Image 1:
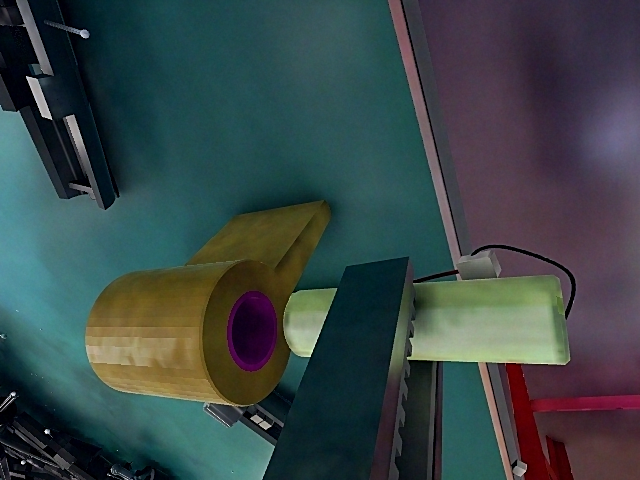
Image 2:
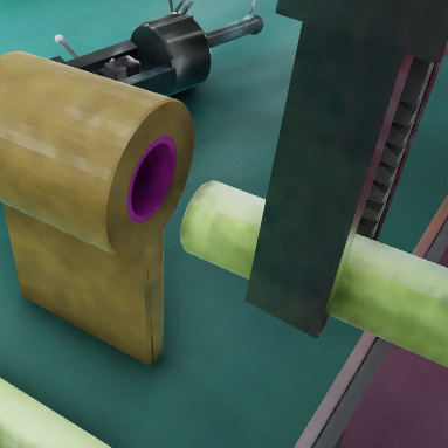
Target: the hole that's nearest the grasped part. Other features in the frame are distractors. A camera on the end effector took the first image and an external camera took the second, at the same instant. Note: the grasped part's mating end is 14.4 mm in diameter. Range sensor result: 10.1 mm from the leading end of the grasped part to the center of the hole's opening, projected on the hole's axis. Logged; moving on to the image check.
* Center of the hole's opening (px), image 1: (254, 330)
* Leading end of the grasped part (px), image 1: (298, 322)
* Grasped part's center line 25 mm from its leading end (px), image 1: (406, 321)
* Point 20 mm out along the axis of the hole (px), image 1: (330, 330)
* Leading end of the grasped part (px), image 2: (196, 214)
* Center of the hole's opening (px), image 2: (152, 180)
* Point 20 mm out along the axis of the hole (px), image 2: (248, 217)
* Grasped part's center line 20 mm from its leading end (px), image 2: (299, 256)
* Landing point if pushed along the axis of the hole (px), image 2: (150, 195)
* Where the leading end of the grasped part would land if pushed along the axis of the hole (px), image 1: (262, 323)

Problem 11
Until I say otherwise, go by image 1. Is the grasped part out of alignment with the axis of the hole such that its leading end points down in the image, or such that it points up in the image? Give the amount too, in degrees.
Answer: 1° down

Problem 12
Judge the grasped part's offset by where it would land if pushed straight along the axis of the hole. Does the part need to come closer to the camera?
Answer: Yes.

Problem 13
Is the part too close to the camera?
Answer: No.

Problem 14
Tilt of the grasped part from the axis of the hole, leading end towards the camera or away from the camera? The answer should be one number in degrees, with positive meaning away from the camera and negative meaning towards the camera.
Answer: 0

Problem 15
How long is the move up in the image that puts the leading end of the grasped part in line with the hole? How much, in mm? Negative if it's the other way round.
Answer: -1.6
